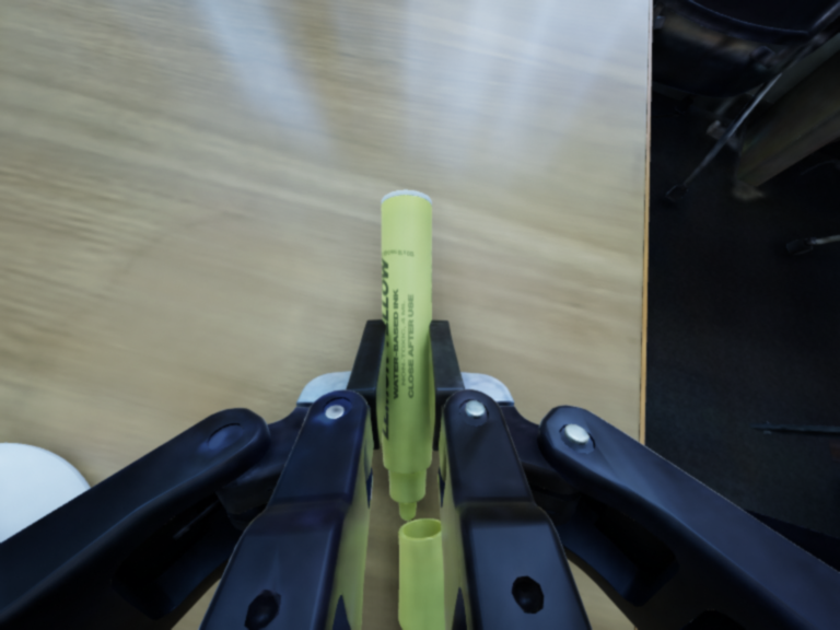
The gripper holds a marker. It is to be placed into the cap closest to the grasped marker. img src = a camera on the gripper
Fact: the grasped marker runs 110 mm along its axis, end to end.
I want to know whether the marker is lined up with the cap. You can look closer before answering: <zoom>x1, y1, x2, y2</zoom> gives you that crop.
<zoom>320, 400, 490, 570</zoom>
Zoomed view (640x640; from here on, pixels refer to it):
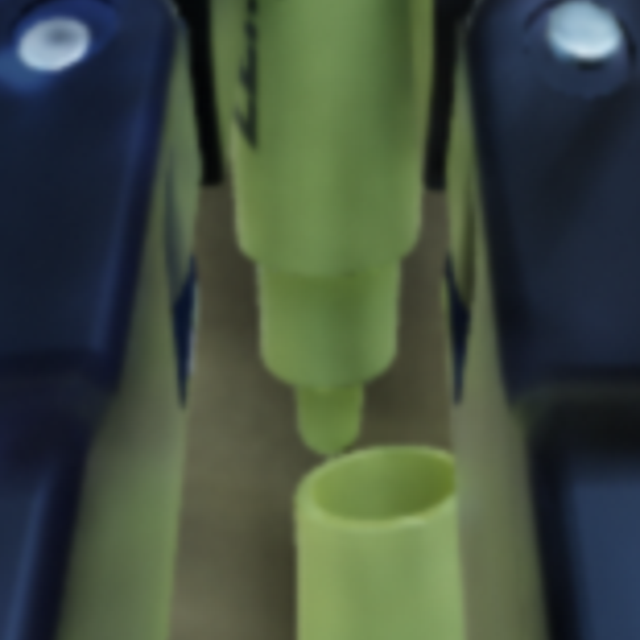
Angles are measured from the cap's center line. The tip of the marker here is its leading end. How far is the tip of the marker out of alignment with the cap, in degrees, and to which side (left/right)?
4 degrees, left
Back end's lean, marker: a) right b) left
a
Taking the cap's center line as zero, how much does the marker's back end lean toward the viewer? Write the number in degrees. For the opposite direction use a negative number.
13
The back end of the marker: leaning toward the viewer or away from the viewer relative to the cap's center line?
Toward
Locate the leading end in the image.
(329, 456)
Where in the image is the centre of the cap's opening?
(385, 483)
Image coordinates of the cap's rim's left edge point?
(310, 492)
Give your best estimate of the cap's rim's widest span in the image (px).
149
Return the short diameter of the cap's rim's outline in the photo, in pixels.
67
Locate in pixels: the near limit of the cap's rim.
(389, 519)
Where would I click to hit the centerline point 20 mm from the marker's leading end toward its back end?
(328, 223)
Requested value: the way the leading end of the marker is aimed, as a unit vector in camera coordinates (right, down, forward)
[0.01, 1.00, -0.07]
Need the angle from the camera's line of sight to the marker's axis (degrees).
58
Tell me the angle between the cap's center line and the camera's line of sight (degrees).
69
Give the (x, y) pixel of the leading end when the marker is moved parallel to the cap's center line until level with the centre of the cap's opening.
(331, 489)
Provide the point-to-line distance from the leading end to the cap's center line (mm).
4.8
